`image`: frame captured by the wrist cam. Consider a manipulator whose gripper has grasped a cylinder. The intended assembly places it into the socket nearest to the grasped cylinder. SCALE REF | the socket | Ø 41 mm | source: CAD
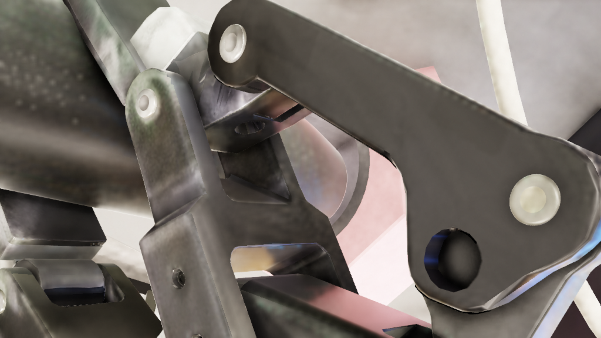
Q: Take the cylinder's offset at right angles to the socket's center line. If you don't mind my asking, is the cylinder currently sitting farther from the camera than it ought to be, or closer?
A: closer

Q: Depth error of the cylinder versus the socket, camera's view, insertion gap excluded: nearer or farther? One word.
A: nearer

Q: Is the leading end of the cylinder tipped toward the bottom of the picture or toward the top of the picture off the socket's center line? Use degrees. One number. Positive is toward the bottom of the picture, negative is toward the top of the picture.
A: 1

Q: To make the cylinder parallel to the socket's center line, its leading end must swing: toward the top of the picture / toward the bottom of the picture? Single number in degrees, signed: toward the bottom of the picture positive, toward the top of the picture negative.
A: -1
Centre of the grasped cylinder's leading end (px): (316, 185)
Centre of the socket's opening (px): (306, 172)
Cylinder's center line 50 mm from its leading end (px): (185, 143)

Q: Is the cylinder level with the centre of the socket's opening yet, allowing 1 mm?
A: No
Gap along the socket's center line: 4.3 mm
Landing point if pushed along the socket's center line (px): (325, 188)
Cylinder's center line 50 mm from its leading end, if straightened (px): (184, 147)
